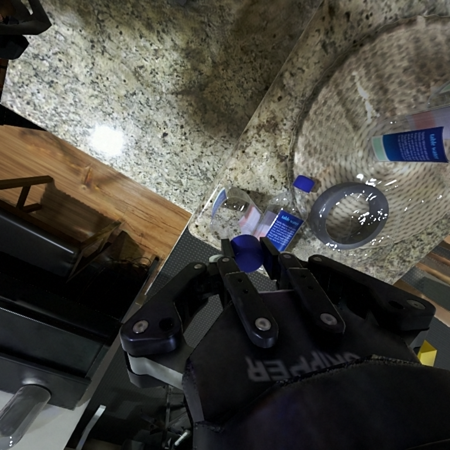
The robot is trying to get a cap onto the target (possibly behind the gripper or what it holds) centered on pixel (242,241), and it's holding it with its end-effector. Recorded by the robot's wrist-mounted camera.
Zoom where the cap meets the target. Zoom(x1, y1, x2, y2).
zoom(180, 190, 280, 290)
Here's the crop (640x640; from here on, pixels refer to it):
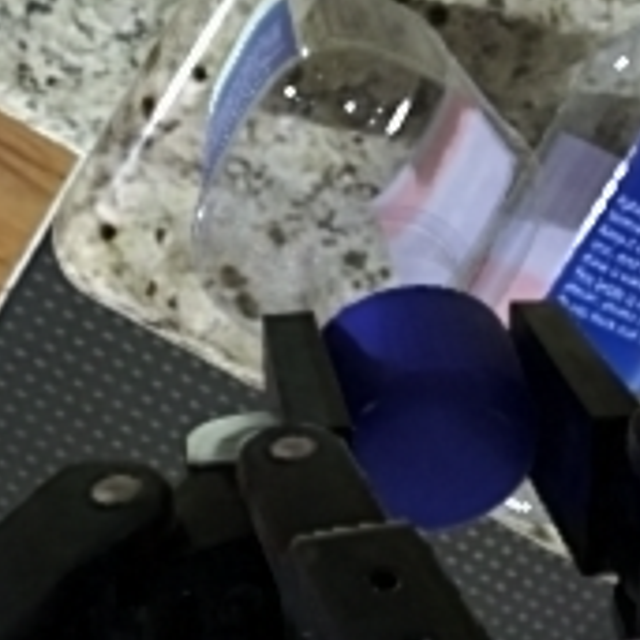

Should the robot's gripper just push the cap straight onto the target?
No. Swing the cap's back end 14 degrees toward the camera, pivoting on its leading end. Then slide it straight on.

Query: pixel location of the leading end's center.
(406, 368)

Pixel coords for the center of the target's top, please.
(396, 331)

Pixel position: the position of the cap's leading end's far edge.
(427, 441)

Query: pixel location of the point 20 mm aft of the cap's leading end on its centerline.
(434, 467)

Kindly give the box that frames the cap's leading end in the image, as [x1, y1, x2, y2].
[301, 283, 511, 446]

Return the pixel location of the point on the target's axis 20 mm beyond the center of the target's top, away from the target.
(414, 392)

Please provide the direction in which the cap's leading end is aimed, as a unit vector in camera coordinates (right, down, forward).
[-0.10, -0.55, 0.83]

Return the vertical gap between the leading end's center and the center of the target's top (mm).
12 mm

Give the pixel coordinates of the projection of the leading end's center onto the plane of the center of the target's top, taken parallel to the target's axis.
(396, 332)

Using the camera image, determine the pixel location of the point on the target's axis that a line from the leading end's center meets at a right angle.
(407, 367)
